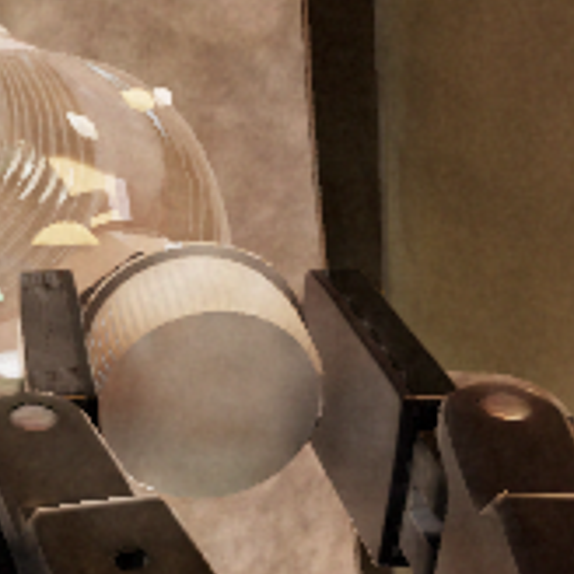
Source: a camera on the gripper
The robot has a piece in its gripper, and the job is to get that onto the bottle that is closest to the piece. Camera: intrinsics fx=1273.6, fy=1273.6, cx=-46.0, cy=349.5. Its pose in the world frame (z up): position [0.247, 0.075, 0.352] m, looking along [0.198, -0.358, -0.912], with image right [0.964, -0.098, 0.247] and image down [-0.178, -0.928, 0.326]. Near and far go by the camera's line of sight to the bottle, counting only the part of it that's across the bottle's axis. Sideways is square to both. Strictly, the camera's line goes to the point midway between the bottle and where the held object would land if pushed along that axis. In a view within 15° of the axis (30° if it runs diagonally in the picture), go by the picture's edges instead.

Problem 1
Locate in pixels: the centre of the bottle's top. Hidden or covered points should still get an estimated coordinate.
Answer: (149, 336)

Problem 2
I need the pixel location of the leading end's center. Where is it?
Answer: (188, 347)

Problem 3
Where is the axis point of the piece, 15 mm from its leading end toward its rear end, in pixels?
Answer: (208, 406)

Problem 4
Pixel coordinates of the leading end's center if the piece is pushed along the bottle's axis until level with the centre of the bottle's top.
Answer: (167, 330)

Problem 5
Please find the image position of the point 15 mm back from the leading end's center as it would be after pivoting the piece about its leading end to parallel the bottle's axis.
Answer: (239, 387)

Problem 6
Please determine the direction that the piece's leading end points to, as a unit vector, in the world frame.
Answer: [0.26, 0.13, -0.96]

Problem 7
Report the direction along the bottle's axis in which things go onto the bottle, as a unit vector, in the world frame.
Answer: [0.00, 0.00, -1.00]

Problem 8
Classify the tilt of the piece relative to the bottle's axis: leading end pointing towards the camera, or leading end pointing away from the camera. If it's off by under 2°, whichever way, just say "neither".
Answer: Away

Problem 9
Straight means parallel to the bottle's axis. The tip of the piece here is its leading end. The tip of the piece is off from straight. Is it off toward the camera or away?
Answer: away

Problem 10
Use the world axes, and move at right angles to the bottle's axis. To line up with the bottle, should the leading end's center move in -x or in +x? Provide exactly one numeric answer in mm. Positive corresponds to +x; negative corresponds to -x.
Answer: -3

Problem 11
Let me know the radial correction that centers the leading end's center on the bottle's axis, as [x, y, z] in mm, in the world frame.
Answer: [-2.7, -0.2, 0.0]

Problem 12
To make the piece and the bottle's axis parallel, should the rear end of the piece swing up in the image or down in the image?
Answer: Up

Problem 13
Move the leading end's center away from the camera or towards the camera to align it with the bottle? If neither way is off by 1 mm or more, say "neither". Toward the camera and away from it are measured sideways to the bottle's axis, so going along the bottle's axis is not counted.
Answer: Towards

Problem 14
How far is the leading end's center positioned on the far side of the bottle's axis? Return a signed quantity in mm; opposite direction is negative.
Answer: +2

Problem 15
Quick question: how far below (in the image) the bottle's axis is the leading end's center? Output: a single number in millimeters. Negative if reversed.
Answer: -2

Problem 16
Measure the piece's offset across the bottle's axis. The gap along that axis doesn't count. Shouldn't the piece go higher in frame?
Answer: No

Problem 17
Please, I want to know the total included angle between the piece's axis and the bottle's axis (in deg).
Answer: 17°
